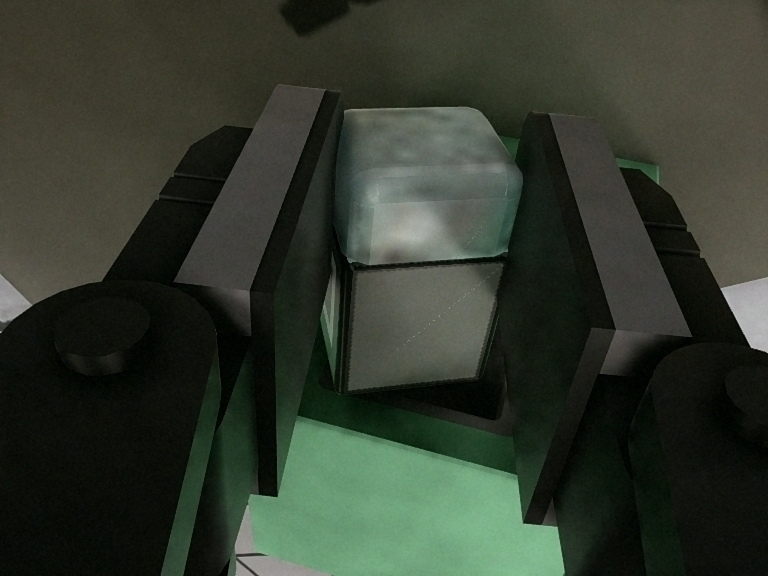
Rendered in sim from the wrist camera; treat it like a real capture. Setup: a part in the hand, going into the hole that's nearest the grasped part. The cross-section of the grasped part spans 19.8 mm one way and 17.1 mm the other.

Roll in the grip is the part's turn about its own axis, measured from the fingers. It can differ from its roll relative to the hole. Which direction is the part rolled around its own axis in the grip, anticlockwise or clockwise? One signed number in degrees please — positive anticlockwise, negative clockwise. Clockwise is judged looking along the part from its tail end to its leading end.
16.4

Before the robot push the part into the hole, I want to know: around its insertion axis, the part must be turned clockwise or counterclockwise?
Clockwise

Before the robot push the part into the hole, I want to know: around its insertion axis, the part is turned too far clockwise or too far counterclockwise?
Too far counterclockwise

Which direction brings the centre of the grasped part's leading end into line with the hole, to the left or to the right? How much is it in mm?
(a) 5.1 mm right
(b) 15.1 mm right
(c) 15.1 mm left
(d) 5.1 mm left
a

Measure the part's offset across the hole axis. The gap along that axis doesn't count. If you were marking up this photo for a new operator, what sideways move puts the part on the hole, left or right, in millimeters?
Right, 5.1 mm

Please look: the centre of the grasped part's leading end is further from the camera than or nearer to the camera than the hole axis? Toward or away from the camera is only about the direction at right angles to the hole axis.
Nearer

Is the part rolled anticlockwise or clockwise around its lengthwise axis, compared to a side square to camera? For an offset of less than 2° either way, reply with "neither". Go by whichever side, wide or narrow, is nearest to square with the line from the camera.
Anticlockwise

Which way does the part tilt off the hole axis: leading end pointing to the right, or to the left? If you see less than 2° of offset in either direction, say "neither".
neither

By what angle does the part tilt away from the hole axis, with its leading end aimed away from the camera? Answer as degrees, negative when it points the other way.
-1.3

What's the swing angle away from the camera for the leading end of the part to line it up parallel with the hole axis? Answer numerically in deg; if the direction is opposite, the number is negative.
1.3

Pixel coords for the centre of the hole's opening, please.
(433, 349)

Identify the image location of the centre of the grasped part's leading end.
(396, 344)

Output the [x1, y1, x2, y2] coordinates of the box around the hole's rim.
[337, 287, 520, 422]

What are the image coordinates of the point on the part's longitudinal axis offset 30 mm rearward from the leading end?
(423, 154)

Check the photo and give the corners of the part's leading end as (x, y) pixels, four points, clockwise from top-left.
(316, 309), (448, 298), (483, 383), (335, 399)

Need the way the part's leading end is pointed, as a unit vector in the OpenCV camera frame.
[-0.09, 0.75, 0.66]

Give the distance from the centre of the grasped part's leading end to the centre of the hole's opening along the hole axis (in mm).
1.9 mm

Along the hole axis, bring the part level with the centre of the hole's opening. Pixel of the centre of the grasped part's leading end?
(395, 354)

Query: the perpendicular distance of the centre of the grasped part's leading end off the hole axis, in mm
5.5 mm
